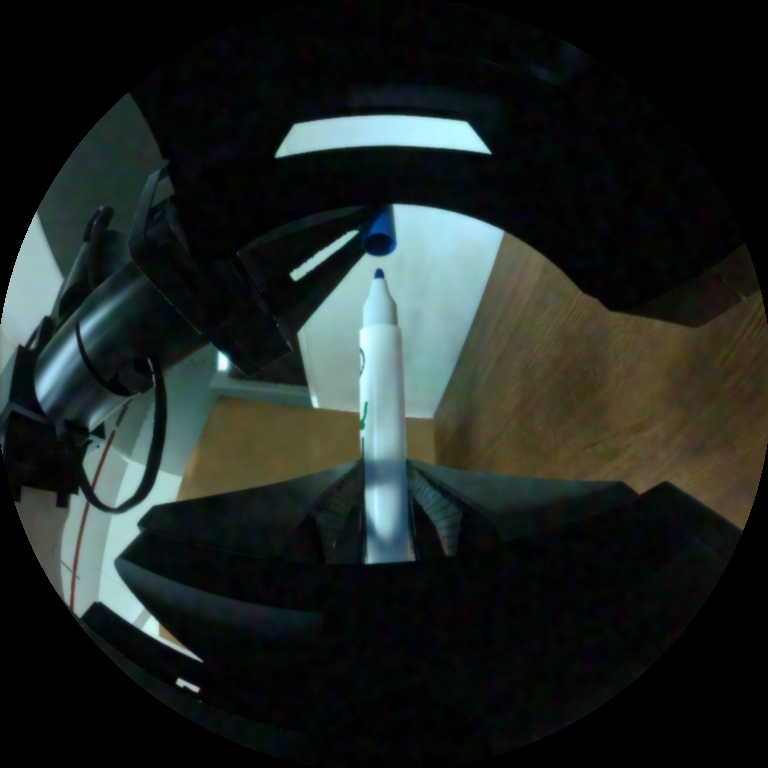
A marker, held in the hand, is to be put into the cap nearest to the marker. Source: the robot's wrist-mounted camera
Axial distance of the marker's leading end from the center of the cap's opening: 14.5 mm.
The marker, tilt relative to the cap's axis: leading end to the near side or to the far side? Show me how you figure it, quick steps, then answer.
Leading end at (379, 268)
50 mm back along its center line: (382, 391)
If it were straight, that would be at (379, 386)
The difference has a component of 7.5 px to the far side
At about 0.91 px/mm, that's 7.5 / 0.91 = 8.2 mm
Its back end leans asin(8.2 / 50) = 9° that way, so its leading end points to the near side
So: near side

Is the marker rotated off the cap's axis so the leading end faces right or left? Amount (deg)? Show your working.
Leading end at (379, 268)
50 mm back along its center line: (382, 391)
If it were straight, that would be at (379, 386)
The difference has a component of 2.8 px right
At about 2.99 px/mm, that's 2.8 / 2.99 = 0.9 mm
Its back end leans asin(0.9 / 50) = 1° that way, so its leading end points left
So: 1° left
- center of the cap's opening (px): (379, 244)
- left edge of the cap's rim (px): (363, 244)
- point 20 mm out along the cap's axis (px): (378, 277)
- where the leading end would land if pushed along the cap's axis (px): (379, 245)
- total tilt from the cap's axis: 10°
